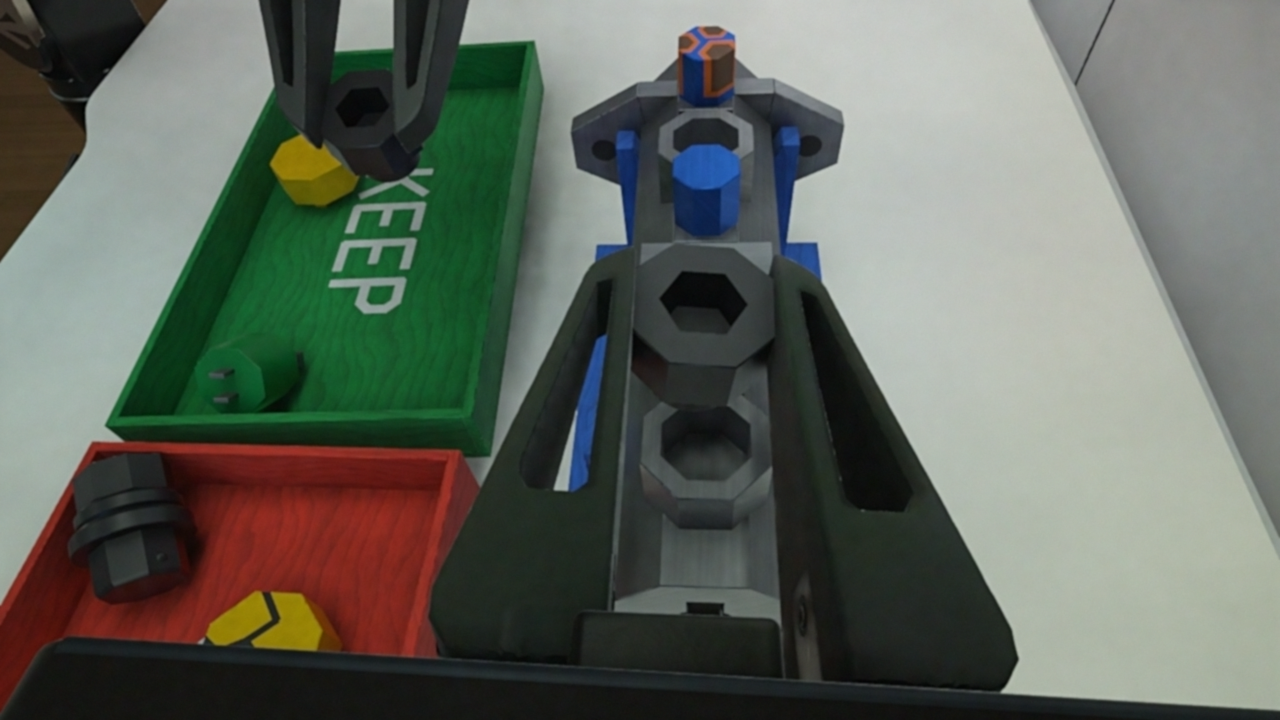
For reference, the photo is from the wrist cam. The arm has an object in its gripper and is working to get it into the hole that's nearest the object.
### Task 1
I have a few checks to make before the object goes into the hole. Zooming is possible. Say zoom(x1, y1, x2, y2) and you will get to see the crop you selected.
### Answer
zoom(530, 230, 850, 550)
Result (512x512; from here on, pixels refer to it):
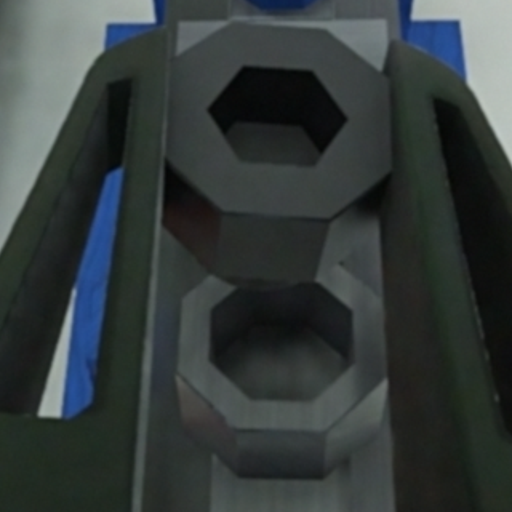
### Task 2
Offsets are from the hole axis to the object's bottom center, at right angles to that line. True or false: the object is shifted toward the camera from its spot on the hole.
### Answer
False
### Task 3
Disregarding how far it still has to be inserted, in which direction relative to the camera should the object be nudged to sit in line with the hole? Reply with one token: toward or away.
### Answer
toward
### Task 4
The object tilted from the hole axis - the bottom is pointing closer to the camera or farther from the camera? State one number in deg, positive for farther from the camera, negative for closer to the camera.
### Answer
+1
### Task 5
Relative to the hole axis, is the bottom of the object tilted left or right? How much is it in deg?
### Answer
Left, 6°
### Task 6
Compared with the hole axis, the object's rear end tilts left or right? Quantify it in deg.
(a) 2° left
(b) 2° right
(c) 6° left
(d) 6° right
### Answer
d
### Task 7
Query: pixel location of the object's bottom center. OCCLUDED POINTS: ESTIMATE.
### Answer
(257,229)
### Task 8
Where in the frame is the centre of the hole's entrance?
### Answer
(281,335)
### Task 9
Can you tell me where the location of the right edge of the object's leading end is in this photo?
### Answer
(329,233)
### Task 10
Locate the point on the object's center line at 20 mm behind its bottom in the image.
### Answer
(276,120)
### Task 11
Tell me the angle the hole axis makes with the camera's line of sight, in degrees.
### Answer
29°
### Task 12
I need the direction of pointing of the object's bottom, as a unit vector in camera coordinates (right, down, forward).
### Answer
[-0.04, 0.56, 0.83]
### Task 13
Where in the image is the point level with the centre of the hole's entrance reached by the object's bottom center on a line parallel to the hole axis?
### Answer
(258,307)
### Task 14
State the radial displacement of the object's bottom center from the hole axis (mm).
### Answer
5.0 mm
